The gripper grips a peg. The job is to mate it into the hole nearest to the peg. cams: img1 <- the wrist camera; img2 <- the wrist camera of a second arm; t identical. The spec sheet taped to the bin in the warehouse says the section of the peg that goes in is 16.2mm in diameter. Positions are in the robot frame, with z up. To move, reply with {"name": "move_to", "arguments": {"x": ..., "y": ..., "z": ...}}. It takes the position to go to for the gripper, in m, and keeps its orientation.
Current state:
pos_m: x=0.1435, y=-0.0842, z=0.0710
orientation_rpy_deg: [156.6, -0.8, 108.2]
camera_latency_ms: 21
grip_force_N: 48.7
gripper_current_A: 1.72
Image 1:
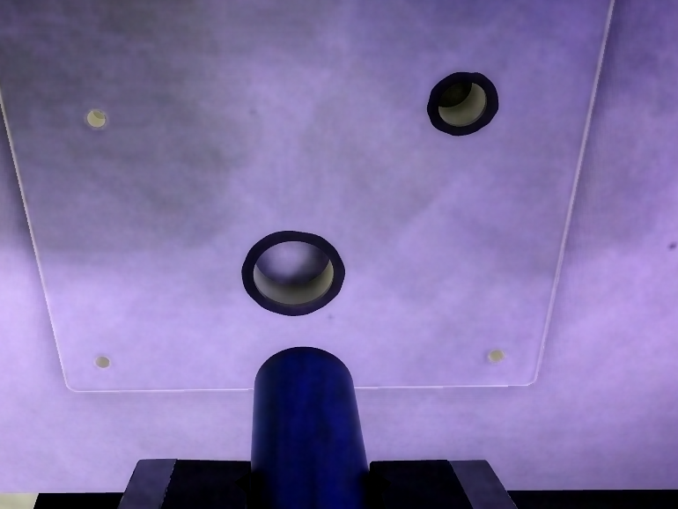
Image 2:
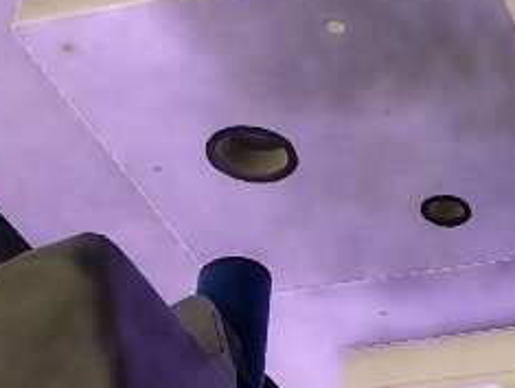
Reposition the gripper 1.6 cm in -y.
{"name": "move_to", "arguments": {"x": 0.1435, "y": -0.1002, "z": 0.0710}}

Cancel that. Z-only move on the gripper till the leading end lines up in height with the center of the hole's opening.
{"name": "move_to", "arguments": {"x": 0.1435, "y": -0.0842, "z": 0.0361}}

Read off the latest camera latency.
21 ms
